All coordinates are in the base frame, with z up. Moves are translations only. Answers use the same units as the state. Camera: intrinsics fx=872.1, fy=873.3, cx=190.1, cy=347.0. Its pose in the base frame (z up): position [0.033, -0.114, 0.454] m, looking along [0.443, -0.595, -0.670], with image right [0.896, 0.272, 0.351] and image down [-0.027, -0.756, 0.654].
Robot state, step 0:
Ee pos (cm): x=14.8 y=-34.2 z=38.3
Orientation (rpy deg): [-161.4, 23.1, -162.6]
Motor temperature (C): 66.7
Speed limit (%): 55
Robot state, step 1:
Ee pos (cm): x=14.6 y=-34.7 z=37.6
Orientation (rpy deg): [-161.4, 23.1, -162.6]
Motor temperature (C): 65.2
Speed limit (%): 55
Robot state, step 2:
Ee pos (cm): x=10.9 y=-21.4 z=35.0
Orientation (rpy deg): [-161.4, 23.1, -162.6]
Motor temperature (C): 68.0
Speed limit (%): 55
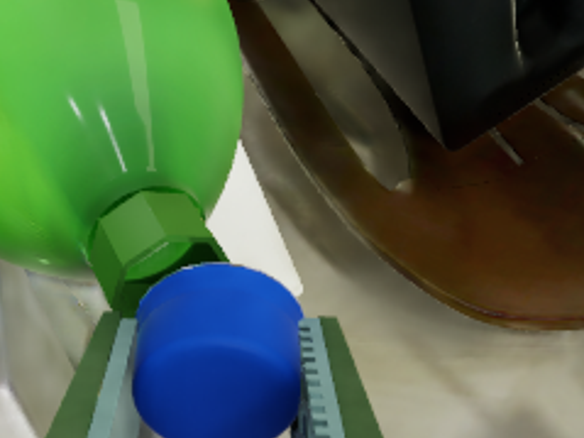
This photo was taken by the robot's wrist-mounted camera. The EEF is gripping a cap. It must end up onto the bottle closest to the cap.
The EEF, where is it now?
x=10.9 y=-21.4 z=35.0
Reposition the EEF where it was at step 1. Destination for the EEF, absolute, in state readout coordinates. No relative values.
x=14.6 y=-34.7 z=37.6
